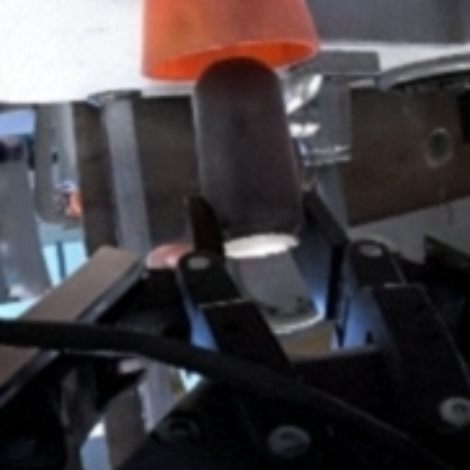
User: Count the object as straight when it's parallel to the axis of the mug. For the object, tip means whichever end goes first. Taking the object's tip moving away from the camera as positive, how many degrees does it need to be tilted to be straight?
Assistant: -22.2°
